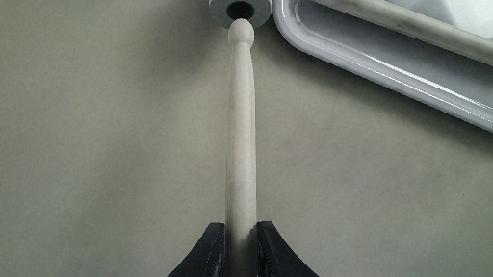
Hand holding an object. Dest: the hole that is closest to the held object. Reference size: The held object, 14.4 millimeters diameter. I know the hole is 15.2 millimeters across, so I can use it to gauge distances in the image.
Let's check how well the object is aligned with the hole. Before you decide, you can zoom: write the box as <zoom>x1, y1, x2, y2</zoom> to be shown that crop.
<zoom>180, 0, 300, 120</zoom>
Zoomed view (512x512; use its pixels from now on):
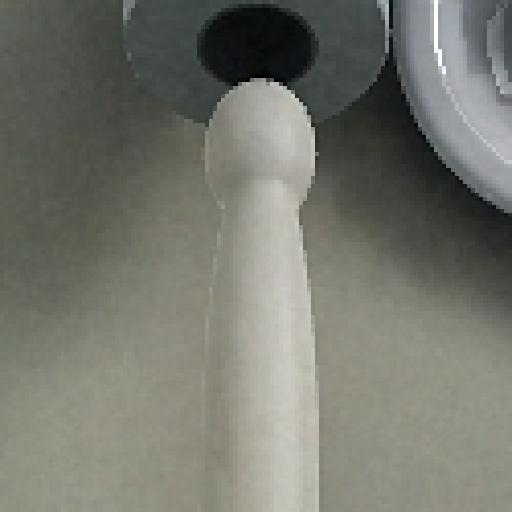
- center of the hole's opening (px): (257, 49)
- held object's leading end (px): (260, 90)
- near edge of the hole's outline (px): (256, 7)
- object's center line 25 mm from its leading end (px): (260, 259)
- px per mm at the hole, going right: 7.3
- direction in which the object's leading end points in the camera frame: [0.00, -0.96, 0.27]
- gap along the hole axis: 10.1 mm
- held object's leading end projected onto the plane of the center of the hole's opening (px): (259, 25)
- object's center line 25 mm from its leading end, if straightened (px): (260, 260)
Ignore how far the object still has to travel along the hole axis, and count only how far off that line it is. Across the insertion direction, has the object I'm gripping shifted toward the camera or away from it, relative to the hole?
It has shifted toward the camera.
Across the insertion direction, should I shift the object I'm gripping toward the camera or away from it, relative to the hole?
I should shift it away from the camera.
